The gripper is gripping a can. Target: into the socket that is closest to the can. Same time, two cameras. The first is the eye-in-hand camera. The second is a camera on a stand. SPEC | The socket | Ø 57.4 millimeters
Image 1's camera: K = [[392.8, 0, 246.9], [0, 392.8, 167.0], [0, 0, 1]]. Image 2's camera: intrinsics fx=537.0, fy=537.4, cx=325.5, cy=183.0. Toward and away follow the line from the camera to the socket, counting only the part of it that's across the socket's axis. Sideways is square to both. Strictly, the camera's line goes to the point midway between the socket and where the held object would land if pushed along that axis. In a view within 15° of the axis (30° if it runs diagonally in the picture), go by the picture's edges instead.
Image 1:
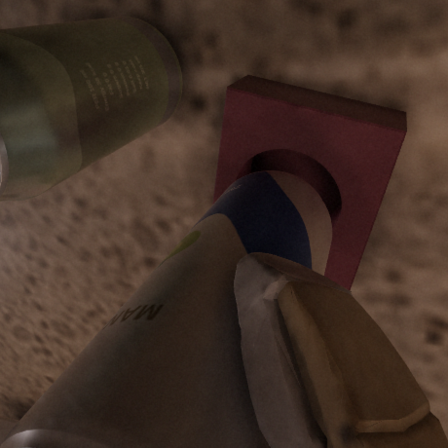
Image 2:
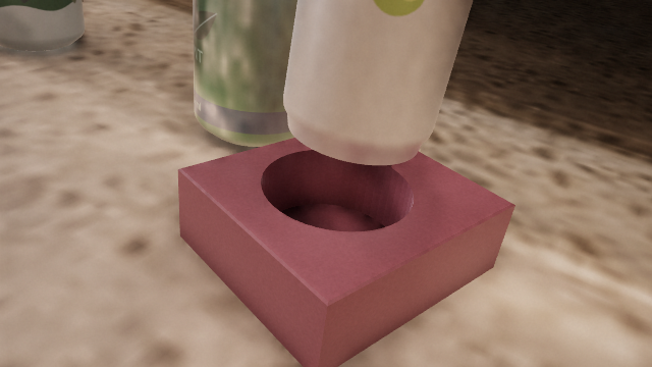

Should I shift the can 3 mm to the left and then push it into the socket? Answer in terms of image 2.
Not yet. Swing the can's back end 4 deg to the left, pivoting on its leading end. Then make that move, and slide it straight in.
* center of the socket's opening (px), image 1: [285, 200]
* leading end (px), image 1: [277, 216]
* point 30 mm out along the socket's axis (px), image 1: [268, 230]
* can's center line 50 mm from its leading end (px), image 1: [244, 279]
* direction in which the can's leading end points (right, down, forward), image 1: [0.30, -0.34, 0.89]
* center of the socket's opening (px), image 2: [337, 185]
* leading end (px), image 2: [353, 134]
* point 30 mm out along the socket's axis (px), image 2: [348, 112]
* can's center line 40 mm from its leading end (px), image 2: [378, 22]
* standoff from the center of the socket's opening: 21 mm
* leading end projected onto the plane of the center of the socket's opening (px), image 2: [345, 185]
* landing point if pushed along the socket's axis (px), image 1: [288, 196]
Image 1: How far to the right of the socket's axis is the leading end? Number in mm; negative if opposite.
0
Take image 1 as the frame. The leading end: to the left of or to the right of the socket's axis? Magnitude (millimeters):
0 mm
